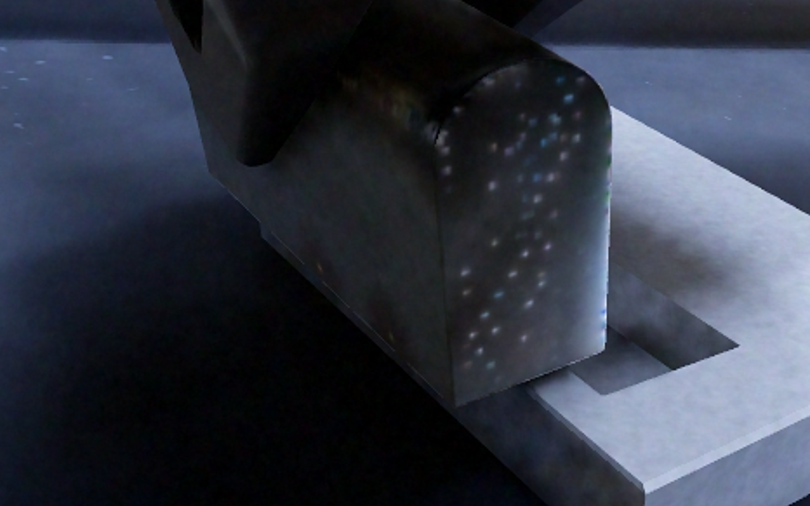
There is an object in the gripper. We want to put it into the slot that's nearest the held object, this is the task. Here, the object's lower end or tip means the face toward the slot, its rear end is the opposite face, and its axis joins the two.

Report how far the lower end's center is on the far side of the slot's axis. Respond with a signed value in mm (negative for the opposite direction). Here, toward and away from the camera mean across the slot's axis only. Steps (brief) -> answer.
Lower end at (390, 256), slot at (521, 257)
Gap along the axis ≈ 2.6 mm
Pushed straight in, it lands at (392, 274)
Its miss has a component of 17.3 px toward the camera
Scale that way ≈ 3.68 px/mm
Offset = 17.3 / 3.68 = 4.7 mm
Answer: -4.7
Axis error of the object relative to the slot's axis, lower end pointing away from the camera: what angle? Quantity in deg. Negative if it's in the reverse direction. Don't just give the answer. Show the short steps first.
If it were straight, the object would be seen about 62° from end-on
It's seen about 59° from end-on
Its rear end leans 62 - 59 = 3° toward the camera, so its lower end points away from the camera
Answer: +3
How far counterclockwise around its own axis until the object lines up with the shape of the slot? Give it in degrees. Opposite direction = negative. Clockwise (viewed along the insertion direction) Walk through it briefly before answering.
Across its lower end, its midline runs from (316, 279) to (458, 234)
Matched to the slot, that would run from (316, 279) to (458, 234)
So it's rolled about 0°
Answer: 0
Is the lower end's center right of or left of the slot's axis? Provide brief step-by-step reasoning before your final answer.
Lower end at (390, 256), slot at (521, 257)
Gap along the axis ≈ 2.6 mm
Pushed straight in, it lands at (392, 274)
Its miss has a component of 130.1 px left
Scale that way ≈ 7.76 px/mm
Offset = 130.1 / 7.76 = 16.8 mm
Answer: left
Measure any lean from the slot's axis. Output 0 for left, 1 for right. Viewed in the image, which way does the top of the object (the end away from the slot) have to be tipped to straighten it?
1
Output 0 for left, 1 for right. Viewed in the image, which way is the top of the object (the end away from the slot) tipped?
0
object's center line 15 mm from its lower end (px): (377, 145)
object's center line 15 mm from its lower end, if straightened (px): (382, 142)
